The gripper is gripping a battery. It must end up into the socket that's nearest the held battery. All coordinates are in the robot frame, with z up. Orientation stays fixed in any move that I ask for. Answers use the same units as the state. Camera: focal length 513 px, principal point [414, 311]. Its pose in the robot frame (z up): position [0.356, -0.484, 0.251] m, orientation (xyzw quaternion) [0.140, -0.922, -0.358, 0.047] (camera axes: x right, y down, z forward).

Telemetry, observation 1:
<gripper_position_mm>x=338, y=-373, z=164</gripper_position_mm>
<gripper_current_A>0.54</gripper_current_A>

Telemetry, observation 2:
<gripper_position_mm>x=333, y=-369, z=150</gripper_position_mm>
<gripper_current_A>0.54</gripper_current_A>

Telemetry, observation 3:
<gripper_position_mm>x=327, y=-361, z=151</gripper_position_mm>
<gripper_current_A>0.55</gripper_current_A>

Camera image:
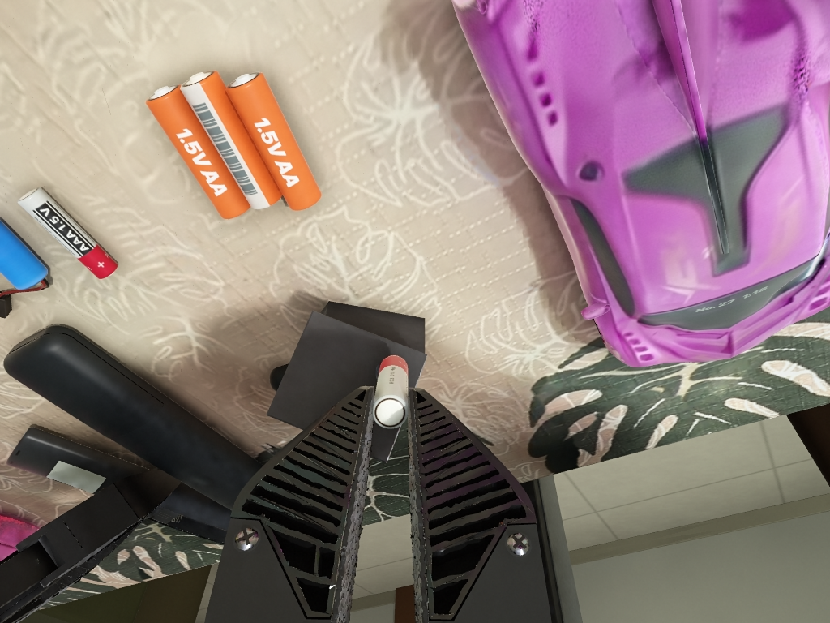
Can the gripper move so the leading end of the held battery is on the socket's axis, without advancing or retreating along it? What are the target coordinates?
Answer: x=329, y=-360, z=151
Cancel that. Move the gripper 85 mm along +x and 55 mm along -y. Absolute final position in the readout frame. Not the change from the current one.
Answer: x=412, y=-416, z=151
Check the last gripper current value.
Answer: 0.55 A
